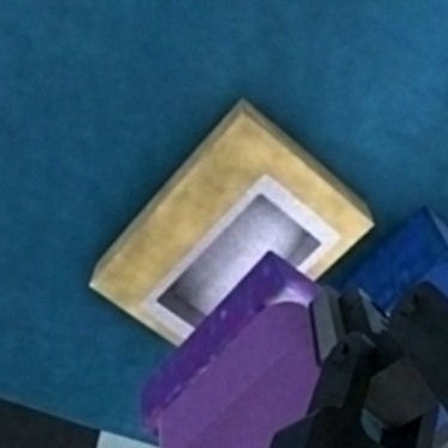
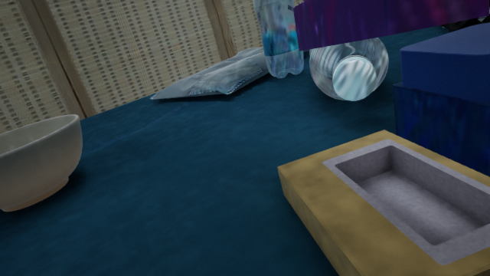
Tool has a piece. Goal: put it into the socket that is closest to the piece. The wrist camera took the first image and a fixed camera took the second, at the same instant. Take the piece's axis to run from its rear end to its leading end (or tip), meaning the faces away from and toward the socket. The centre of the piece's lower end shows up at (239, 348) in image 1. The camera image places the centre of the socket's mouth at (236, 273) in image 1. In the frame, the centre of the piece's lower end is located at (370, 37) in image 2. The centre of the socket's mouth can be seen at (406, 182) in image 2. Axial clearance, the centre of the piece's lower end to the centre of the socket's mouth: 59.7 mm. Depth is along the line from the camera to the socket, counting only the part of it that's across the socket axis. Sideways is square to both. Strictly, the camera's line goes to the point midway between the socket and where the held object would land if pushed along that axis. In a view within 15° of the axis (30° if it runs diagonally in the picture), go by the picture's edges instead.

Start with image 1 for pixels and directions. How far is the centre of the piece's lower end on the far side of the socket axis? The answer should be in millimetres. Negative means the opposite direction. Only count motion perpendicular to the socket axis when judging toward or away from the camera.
-8.8

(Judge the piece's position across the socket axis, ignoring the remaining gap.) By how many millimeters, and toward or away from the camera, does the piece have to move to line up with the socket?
8.8 mm away from the camera.

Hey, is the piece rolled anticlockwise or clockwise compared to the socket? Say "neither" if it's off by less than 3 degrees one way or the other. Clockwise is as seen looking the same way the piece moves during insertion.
neither

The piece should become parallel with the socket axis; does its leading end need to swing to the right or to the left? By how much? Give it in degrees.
8 degrees right

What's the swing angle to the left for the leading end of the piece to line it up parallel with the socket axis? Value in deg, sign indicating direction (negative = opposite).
-8

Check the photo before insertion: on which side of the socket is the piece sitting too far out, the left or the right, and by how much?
The right, 1.1 mm

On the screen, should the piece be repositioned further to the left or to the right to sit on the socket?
It should be repositioned further to the left.

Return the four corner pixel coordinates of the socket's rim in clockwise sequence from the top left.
(259, 191), (323, 243), (216, 343), (154, 300)

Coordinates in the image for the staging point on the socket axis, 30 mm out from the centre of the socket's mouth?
(236, 316)

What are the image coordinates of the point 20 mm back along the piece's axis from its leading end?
(249, 389)

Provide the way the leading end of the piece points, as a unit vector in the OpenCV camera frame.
[-0.08, -0.48, 0.87]

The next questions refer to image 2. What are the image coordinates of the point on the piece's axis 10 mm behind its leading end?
(368, 8)

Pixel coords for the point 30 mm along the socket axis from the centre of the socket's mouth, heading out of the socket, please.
(402, 115)

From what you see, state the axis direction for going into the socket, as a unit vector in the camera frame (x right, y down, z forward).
[0.25, 0.90, 0.36]

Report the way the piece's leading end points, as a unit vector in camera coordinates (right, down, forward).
[0.19, 0.95, 0.25]

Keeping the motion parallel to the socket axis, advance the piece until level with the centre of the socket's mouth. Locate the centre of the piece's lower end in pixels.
(384, 179)

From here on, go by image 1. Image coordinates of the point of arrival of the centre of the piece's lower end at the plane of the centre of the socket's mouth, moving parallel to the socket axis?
(239, 253)

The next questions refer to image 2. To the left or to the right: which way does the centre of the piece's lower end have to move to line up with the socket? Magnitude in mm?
8.2 mm right
